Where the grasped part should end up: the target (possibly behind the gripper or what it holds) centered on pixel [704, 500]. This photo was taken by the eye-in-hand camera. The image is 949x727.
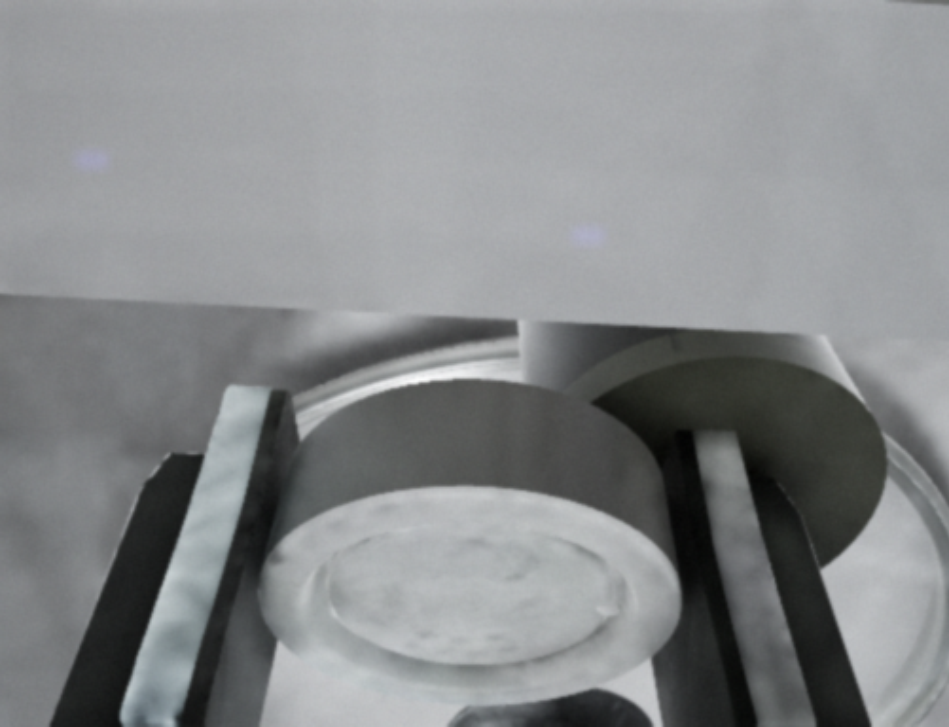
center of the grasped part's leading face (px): [474, 509]
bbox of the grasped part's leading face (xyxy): [284, 378, 663, 603]
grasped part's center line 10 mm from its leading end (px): [472, 592]
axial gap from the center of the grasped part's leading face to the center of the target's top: 4 mm
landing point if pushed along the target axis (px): [474, 482]
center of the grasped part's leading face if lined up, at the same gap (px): [713, 527]
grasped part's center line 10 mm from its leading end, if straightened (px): [474, 583]
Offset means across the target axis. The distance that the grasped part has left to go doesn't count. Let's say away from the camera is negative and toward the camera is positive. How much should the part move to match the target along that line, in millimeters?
-8 mm
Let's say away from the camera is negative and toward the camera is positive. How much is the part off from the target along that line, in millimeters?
+8 mm
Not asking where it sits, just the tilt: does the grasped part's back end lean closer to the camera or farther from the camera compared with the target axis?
farther
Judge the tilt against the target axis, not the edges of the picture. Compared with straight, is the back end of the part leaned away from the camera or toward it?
Away from the camera
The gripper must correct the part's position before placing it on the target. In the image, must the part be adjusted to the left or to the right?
To the right
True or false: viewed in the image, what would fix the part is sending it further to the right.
True
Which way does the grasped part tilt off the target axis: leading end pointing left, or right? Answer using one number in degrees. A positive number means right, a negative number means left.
3
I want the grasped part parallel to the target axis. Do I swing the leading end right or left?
left
